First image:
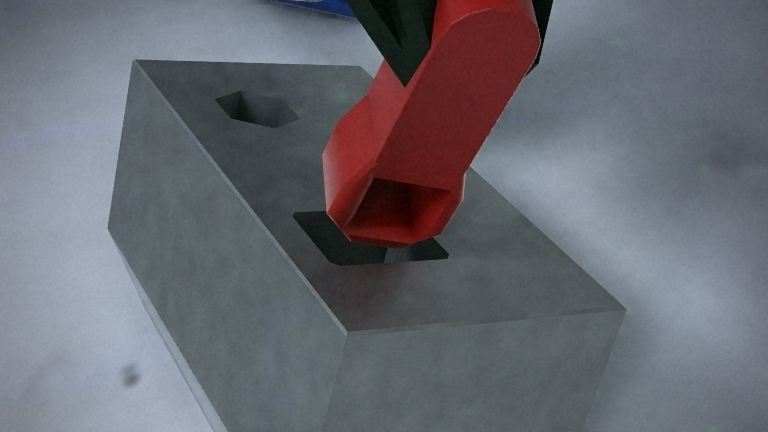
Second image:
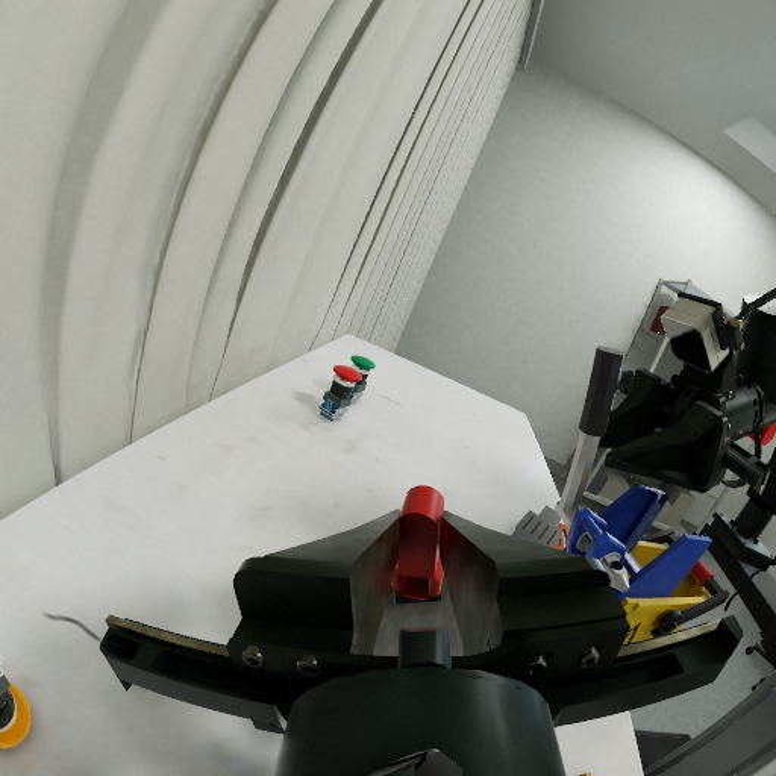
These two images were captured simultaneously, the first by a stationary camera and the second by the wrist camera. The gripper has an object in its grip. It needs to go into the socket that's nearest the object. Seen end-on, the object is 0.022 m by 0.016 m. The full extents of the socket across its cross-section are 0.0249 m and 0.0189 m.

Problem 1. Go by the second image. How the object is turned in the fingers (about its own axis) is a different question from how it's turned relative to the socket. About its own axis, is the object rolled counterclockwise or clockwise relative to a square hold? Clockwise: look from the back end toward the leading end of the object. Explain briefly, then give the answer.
Across its leading end, its midline runs from (405,584) to (430,588)
Square in the fingers, that would run from (405,586) to (431,586)
So it's rolled about 11° clockwise
Final answer: clockwise
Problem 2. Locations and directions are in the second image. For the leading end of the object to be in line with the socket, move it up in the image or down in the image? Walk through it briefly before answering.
Leading end at (418,586), socket at (418,583)
Gap along the axis ≈ 3.1 mm
Pushed straight in, it lands at (418,587)
Its miss has a component of 4.0 px down in the image
Scale that way ≈ 1.95 px/mm
Offset = 4.0 / 1.95 = 2.1 mm
Final answer: up
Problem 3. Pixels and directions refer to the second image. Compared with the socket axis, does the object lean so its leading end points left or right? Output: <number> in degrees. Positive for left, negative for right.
2
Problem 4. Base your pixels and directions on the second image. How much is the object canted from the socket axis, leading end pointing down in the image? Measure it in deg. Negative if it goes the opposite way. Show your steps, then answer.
Leading end at (418,586)
50 mm back along its center line: (421,514)
If it were straight, that would be at (419,558)
The difference has a component of 47.1 px up in the image
At about 2.46 px/mm, that's 47.1 / 2.46 = 19.1 mm
Its back end leans asin(19.1 / 50) = 22° that way, so its leading end points down in the image
Final answer: 22
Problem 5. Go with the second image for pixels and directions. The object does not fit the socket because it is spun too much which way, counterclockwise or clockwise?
clockwise
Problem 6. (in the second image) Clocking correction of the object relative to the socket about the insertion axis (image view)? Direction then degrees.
CCW 16 deg
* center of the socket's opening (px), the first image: (370,235)
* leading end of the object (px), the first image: (370,215)
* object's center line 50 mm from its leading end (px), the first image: (478,17)
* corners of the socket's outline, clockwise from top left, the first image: (288,212), (404,207), (453,258), (333,266)
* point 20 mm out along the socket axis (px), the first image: (396,137)
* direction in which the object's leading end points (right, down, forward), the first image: [-0.34, 0.61, 0.71]
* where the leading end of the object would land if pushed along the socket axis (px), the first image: (367,229)
